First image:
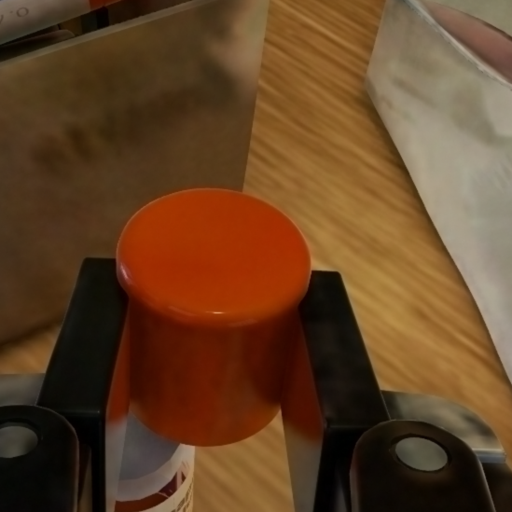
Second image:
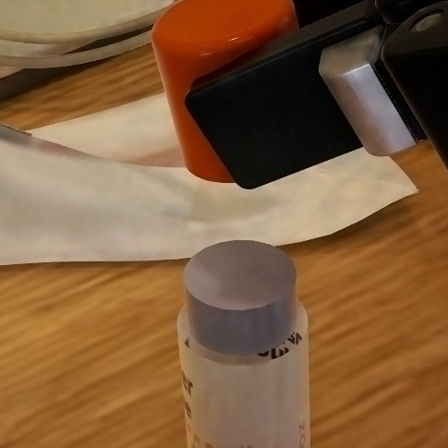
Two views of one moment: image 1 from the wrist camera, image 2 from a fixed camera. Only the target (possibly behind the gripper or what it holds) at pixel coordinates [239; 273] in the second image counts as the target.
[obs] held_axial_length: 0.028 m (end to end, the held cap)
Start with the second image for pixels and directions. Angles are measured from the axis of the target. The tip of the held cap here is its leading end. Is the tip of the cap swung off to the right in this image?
Yes.
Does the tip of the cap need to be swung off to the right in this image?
No.
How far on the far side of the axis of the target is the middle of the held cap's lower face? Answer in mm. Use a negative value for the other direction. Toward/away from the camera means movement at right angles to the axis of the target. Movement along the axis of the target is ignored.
12.9
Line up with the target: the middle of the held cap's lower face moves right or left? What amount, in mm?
left, 3.6 mm
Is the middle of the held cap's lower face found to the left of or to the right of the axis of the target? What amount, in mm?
right, 3.6 mm
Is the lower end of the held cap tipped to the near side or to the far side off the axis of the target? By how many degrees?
near side, 4 degrees
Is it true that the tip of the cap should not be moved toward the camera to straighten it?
Yes
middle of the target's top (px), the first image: [124, 421]
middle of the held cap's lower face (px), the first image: [203, 374]
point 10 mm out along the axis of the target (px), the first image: [121, 396]
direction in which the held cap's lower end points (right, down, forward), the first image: [-0.08, 0.71, 0.70]
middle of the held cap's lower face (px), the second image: [252, 145]
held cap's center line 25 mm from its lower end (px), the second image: [224, 27]
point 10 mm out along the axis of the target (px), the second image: [237, 231]
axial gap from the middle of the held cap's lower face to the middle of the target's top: 20.1 mm
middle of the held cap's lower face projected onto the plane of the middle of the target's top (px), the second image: [256, 232]
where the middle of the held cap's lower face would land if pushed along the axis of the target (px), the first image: [200, 425]
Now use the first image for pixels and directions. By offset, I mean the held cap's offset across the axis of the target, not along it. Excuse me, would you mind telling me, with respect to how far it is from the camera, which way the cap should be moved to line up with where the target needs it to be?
Farther from the camera
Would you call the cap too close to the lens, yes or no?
Yes
